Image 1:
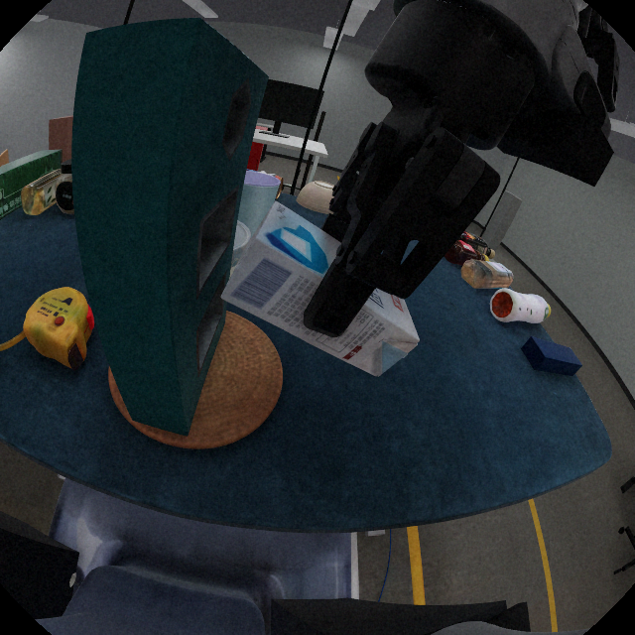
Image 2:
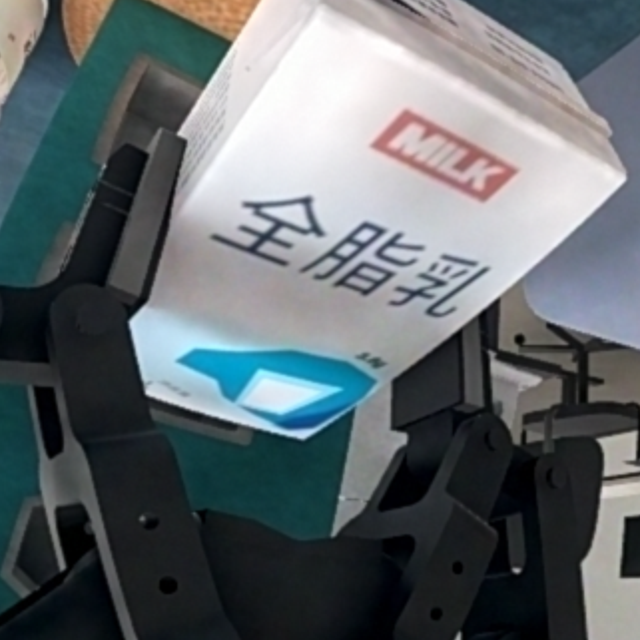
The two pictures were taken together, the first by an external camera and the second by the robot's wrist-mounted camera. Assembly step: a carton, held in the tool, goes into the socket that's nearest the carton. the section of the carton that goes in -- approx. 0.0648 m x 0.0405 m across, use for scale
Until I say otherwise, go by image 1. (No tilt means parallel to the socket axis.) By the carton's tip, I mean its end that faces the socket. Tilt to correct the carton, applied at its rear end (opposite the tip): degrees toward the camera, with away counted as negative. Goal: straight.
8.4°

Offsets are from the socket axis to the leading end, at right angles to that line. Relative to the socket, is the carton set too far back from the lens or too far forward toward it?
Too far forward toward the lens, 9 mm.

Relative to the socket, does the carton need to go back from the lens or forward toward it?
Back from the lens, 9 mm.

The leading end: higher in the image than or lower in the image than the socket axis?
lower

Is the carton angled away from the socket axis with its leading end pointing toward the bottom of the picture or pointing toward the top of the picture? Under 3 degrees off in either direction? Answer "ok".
up

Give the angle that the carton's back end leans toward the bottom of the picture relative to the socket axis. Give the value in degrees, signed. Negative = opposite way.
+17.9
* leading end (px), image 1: (249, 242)
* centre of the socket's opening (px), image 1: (218, 234)
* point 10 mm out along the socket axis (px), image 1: (234, 237)
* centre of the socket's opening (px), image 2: (154, 337)
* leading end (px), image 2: (203, 346)
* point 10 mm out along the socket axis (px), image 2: (164, 332)
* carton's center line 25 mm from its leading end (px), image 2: (247, 300)
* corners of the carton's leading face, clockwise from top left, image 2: (108, 246), (306, 323), (304, 443), (71, 368)
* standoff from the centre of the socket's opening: 21 mm
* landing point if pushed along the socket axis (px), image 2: (177, 356)
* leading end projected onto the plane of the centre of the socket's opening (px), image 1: (215, 235)

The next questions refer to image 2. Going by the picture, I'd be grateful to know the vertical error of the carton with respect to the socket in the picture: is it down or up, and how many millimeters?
Down, 8 mm

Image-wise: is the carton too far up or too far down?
Too far down

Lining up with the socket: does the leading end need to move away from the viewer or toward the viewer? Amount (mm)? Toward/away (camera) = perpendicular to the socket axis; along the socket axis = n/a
toward, 4 mm
